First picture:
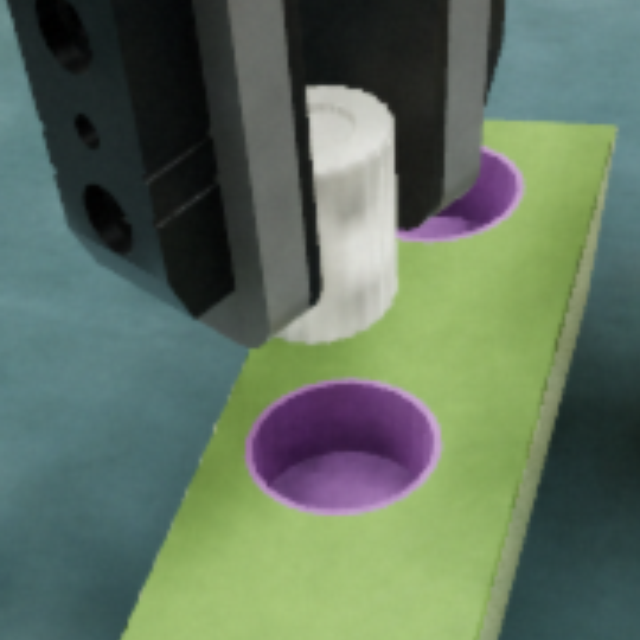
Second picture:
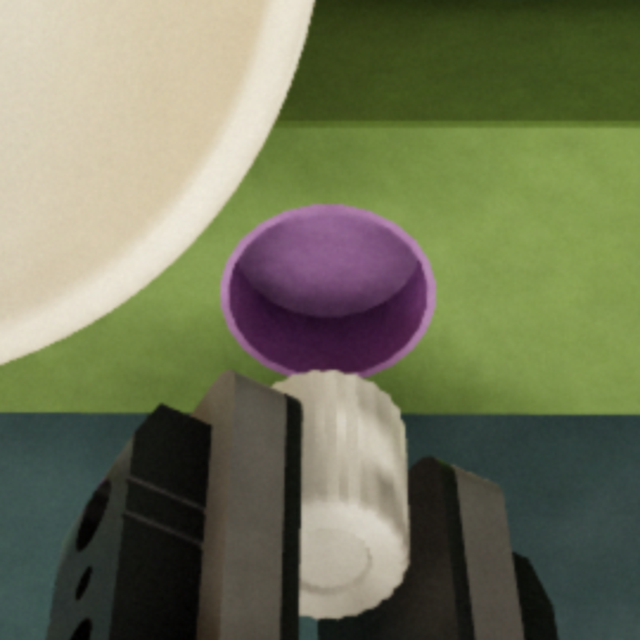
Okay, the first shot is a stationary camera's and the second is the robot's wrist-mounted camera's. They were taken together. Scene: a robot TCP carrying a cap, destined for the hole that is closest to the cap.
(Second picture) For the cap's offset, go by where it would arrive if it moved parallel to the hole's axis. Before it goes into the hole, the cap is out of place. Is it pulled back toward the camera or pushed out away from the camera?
Pushed out
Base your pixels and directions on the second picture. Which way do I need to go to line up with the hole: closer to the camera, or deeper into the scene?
Closer to the camera.
